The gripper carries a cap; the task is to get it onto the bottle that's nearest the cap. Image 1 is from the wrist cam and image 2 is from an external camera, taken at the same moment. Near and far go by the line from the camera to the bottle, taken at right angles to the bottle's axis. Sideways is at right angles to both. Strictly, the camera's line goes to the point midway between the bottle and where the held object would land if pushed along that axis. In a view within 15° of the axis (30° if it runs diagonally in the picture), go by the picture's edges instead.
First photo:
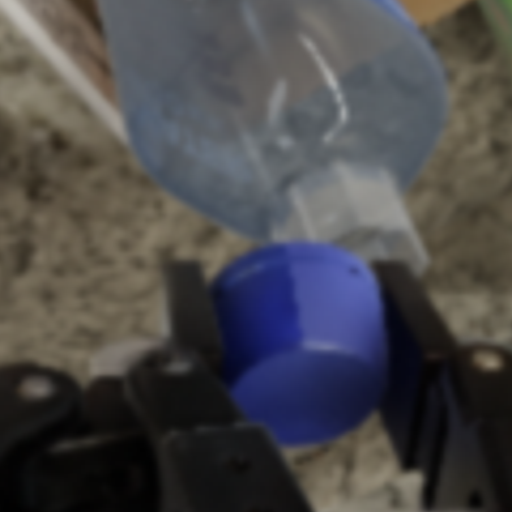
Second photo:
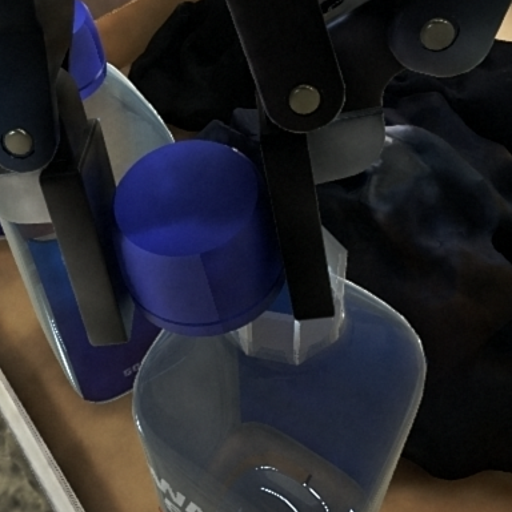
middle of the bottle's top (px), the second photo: [280, 262]
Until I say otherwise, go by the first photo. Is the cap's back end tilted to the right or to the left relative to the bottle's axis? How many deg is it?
left, 5°
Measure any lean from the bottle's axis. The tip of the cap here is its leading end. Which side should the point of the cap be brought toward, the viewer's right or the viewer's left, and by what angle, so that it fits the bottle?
The viewer's left, 5°
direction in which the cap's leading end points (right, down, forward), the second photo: [0.24, 0.68, 0.69]
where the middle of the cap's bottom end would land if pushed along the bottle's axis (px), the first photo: [283, 286]
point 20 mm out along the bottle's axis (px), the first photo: [393, 356]
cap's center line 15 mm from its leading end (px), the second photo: [191, 217]
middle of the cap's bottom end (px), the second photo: [205, 263]
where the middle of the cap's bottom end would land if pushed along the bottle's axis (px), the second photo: [207, 275]
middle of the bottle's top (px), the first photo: [361, 273]
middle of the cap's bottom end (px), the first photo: [289, 304]
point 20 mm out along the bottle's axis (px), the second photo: [281, 200]
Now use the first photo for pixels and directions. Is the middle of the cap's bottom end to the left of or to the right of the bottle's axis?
left
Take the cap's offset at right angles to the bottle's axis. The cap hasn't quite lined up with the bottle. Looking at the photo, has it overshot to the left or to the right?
It has overshot to the left.
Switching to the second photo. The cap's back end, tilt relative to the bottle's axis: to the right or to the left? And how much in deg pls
left, 6°
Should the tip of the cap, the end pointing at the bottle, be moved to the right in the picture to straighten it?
No
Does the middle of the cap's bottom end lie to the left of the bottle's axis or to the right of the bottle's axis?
left
